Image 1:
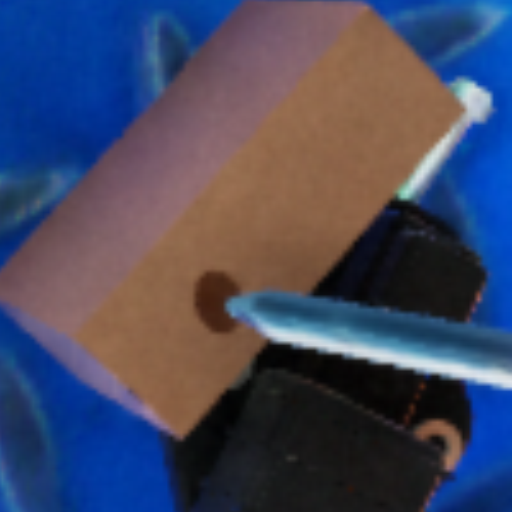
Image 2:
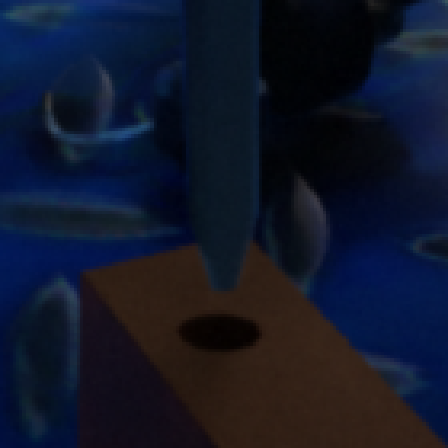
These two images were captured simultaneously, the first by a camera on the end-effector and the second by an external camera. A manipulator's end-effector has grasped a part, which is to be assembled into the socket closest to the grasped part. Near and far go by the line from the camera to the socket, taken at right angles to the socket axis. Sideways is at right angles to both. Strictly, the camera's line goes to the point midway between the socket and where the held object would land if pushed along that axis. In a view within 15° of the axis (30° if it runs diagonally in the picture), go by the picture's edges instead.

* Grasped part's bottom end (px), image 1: (233, 306)
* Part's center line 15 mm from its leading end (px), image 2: (219, 156)

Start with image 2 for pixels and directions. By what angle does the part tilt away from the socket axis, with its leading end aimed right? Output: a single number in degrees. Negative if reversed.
4
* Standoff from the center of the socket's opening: 0.50 cm
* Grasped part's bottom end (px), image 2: (224, 285)
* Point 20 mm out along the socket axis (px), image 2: (230, 135)
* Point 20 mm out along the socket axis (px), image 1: (283, 328)
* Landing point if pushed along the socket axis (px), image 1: (218, 300)
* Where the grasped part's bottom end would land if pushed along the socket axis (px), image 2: (222, 332)

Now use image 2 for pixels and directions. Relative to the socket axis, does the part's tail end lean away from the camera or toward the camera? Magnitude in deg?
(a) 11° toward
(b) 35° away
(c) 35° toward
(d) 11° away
a
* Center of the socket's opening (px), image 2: (219, 332)
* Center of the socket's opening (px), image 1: (219, 302)
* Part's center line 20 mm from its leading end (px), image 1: (337, 331)
